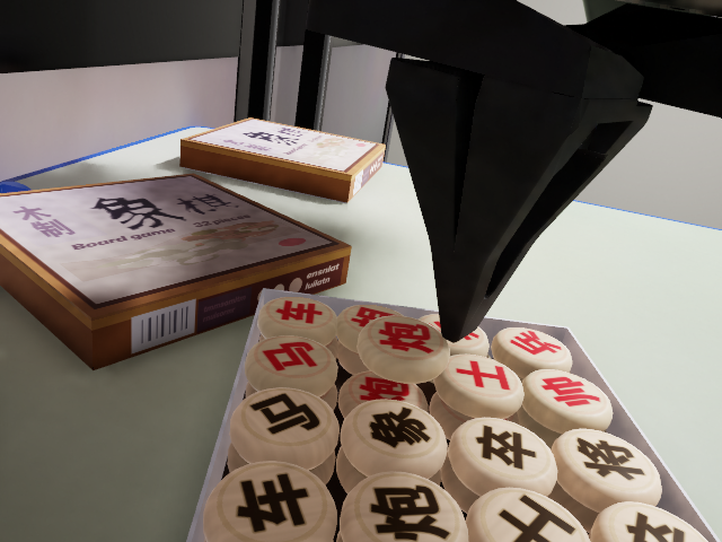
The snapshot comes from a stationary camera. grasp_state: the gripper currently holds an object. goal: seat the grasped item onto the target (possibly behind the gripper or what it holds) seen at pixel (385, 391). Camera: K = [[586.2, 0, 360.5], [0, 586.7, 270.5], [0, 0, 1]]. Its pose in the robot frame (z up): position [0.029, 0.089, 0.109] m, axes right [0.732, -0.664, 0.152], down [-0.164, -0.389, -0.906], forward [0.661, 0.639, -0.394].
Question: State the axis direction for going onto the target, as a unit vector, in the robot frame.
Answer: [0.00, 0.00, -1.00]
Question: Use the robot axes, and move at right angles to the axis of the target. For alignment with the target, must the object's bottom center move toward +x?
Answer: No
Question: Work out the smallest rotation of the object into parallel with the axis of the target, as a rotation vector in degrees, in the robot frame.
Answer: [-2, 4, 0]
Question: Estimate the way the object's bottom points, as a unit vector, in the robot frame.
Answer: [0.07, 0.03, -1.00]
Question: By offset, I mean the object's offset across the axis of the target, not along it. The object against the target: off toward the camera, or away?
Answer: away
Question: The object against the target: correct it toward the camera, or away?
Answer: toward the camera
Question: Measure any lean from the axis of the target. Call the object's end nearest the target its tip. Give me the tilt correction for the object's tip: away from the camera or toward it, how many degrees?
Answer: Toward the camera, 4°
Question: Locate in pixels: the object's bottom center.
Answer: [401, 359]
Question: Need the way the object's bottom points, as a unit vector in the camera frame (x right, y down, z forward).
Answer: [-0.12, 0.88, 0.46]
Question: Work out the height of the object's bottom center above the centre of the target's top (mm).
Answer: 10.2 mm
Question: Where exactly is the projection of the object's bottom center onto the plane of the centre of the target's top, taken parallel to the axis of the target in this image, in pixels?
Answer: [395, 388]
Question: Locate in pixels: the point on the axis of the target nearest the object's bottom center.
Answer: [391, 362]
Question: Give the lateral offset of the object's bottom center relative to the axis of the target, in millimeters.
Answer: 4.0 mm
